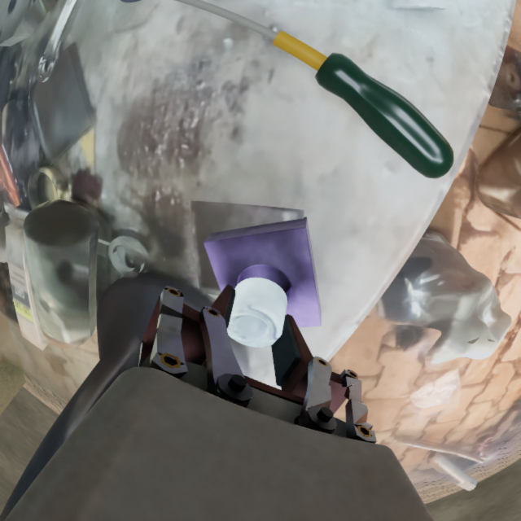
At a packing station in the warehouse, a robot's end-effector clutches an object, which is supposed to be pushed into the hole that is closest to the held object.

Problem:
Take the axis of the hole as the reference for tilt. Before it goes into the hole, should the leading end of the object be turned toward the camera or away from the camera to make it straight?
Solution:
away
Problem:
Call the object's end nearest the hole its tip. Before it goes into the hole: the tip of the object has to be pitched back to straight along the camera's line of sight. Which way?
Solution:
Away from the lens
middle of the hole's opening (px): [263, 288]
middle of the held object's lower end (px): [260, 299]
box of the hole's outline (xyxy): [237, 264, 291, 309]
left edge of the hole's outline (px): [237, 280]
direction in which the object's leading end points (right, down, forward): [0.19, -0.54, 0.82]
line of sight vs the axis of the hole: 36 deg
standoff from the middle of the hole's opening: 13 mm
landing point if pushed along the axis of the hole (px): [263, 289]
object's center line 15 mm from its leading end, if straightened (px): [255, 313]
